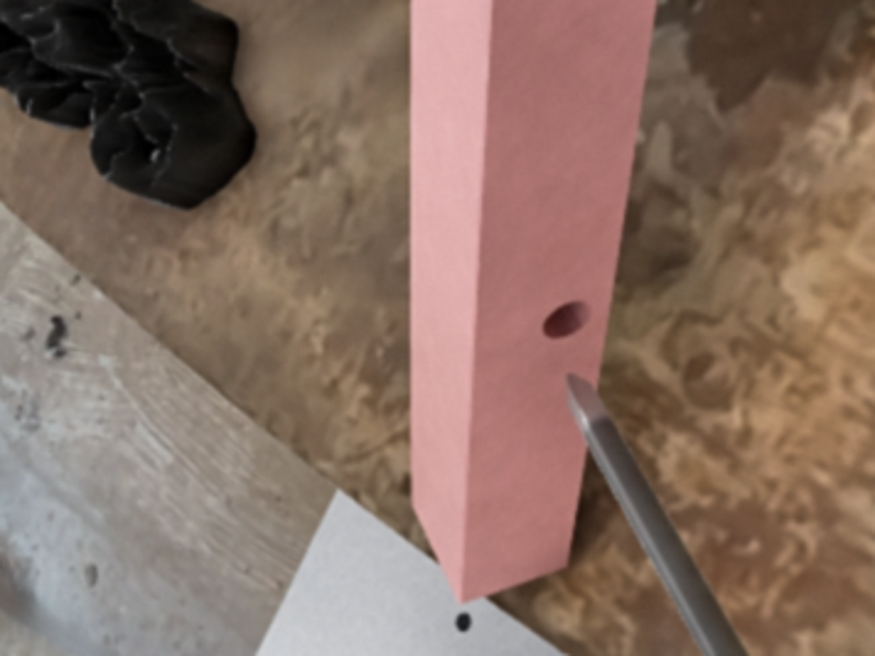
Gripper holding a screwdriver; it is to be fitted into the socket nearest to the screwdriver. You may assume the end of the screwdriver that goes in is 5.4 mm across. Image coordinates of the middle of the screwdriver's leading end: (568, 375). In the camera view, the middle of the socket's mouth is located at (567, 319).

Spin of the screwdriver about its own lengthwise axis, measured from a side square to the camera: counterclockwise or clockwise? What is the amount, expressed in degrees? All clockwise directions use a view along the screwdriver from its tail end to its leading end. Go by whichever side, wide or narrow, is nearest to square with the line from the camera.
Can't tell exactly from this view: somewhere between 32° clockwise and 0°. I'd look again from closer, or from another side.
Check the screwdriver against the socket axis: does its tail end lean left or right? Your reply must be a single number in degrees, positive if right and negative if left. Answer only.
-1
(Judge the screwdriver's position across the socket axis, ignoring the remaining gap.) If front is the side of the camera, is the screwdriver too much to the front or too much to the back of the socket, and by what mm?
Too much to the back, 5.1 mm.
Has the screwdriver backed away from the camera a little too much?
Yes
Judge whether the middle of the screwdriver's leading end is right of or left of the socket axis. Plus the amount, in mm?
4.3 mm left
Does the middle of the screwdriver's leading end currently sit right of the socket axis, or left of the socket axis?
Left
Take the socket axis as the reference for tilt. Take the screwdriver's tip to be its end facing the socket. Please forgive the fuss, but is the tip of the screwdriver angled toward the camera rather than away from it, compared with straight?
No
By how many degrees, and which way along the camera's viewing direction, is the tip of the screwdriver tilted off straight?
13° away from the camera
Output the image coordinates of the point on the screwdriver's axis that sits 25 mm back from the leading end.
(626, 479)
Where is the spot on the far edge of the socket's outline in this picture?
(574, 332)
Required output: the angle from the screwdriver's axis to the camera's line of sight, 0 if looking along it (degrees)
47
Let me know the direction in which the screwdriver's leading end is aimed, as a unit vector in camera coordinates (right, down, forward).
[-0.32, -0.42, 0.85]
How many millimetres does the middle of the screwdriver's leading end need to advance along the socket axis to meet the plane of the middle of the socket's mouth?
6.2 mm
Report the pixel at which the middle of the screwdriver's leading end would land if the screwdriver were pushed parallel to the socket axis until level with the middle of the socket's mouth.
(552, 347)
